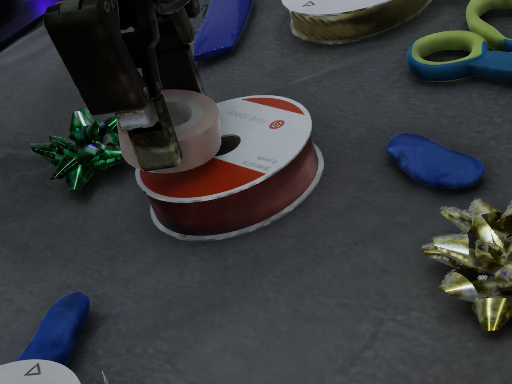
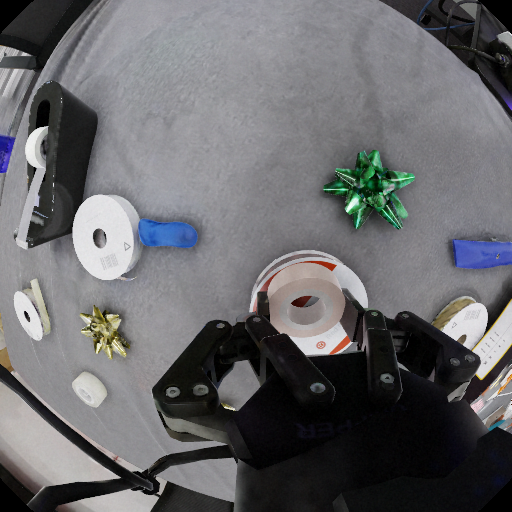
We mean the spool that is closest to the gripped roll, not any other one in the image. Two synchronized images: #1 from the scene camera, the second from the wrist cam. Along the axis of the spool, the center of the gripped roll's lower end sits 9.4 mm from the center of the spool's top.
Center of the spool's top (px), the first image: (222, 144)
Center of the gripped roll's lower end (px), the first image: (171, 145)
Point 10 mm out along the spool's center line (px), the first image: (216, 129)
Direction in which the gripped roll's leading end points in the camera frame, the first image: [0.06, 0.82, 0.58]
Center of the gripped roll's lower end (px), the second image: (303, 293)
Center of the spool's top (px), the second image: (310, 316)
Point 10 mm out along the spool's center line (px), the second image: (312, 322)
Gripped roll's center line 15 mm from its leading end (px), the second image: (306, 307)
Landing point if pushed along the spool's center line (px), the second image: (302, 289)
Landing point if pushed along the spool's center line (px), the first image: (177, 160)
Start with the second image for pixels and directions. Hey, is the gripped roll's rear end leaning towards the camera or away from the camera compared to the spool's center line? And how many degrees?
Away, 14 degrees
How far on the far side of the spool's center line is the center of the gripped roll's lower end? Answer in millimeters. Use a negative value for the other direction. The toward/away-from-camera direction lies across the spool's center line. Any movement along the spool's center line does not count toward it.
-25.5
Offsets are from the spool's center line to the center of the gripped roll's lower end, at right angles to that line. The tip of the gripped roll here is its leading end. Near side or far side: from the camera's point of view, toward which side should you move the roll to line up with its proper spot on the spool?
Far side
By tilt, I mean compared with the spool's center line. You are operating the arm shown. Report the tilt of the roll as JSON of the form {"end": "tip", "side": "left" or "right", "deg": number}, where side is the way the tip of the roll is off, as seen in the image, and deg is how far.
{"end": "tip", "side": "right", "deg": 5}
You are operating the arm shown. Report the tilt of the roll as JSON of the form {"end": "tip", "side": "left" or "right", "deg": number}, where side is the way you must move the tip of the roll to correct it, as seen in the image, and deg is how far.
{"end": "tip", "side": "left", "deg": 5}
